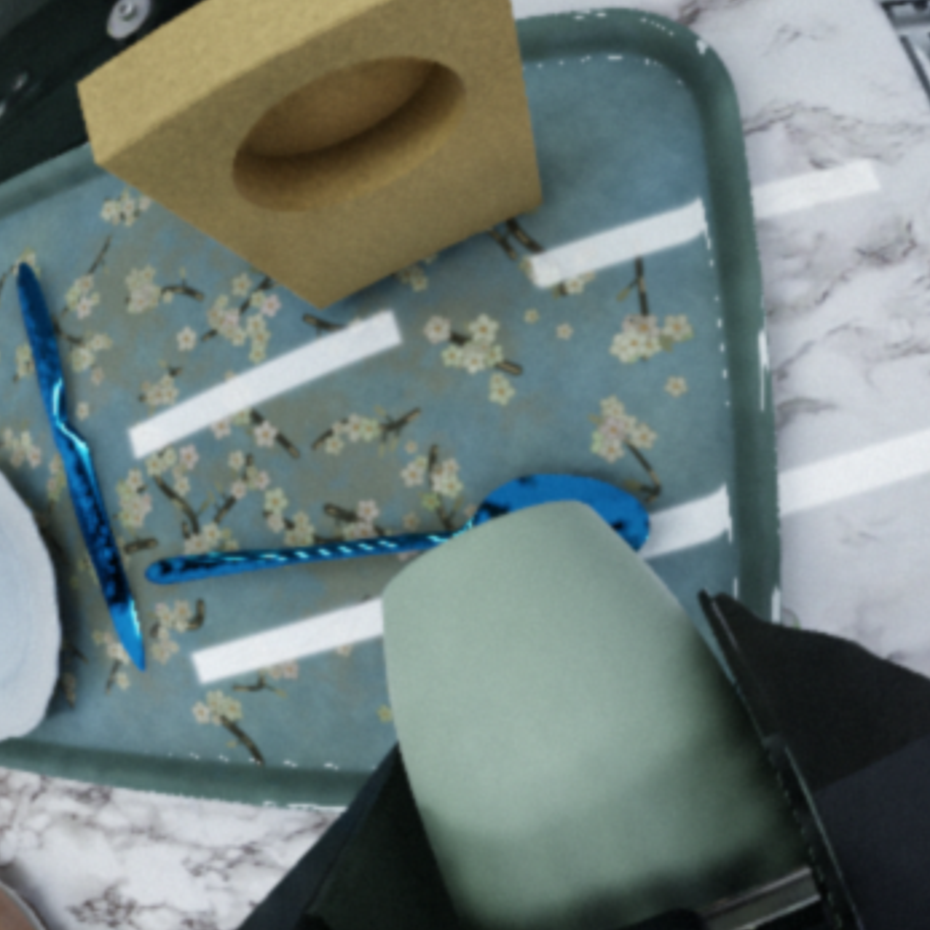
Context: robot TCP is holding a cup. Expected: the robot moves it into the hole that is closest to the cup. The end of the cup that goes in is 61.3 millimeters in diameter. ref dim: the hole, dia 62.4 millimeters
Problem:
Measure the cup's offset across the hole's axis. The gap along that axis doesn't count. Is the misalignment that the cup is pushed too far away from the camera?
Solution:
No
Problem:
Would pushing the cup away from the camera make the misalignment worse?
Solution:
No
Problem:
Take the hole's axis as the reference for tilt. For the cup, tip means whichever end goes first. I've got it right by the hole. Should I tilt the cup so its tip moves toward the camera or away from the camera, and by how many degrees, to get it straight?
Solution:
Tip toward the camera, 16°
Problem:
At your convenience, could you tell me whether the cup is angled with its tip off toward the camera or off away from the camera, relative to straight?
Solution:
Away
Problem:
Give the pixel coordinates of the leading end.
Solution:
[486, 555]
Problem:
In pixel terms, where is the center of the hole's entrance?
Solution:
[352, 140]
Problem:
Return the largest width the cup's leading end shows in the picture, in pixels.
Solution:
230
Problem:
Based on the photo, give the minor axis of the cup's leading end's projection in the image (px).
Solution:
59
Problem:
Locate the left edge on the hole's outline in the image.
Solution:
[238, 193]
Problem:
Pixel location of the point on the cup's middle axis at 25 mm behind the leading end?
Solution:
[534, 661]
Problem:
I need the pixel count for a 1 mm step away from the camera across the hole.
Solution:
2.0
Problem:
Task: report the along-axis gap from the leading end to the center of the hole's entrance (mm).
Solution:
108.2
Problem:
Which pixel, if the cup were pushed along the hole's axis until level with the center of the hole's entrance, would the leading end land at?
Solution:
[307, 143]
